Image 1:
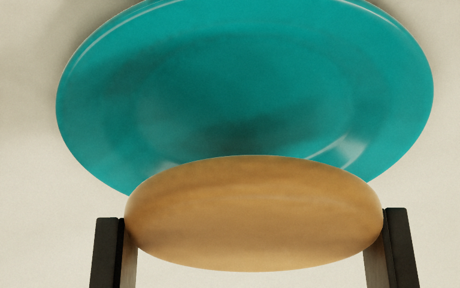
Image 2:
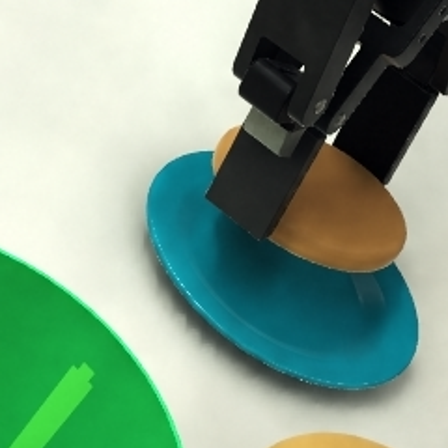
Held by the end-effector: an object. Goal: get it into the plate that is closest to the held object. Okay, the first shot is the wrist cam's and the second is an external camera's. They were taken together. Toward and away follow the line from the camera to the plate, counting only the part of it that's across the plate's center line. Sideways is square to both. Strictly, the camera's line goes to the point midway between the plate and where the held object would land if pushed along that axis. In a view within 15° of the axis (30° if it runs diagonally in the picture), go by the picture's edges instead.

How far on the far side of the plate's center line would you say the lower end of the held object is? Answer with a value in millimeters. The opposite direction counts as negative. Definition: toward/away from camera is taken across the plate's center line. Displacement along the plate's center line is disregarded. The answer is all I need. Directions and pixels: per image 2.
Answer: 0.9
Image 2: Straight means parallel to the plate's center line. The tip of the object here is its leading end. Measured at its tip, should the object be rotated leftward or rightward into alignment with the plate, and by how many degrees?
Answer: Leftward, 5°
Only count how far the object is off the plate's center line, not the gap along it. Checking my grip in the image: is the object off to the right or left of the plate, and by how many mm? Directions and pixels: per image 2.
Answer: Left, 6.4 mm
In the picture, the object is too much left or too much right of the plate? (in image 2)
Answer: Too much left
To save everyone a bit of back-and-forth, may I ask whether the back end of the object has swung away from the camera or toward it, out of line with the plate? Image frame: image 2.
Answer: Away
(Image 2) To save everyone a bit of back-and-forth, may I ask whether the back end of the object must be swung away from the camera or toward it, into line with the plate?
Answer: Toward
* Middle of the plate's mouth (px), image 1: [246, 135]
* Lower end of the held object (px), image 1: [251, 206]
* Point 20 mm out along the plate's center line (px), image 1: [250, 199]
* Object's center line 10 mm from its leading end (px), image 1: [252, 243]
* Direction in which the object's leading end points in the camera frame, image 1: [0.01, -0.88, 0.48]
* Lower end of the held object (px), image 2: [303, 207]
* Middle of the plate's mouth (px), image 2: [287, 260]
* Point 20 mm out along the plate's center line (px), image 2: [320, 217]
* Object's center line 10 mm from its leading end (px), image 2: [318, 182]
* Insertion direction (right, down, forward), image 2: [-0.49, 0.68, 0.54]
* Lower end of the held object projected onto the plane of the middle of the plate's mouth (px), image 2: [272, 247]
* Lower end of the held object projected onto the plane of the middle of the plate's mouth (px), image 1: [248, 148]
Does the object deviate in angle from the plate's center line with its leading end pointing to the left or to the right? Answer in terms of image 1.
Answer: Right
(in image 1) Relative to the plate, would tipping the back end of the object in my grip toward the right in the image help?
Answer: Yes
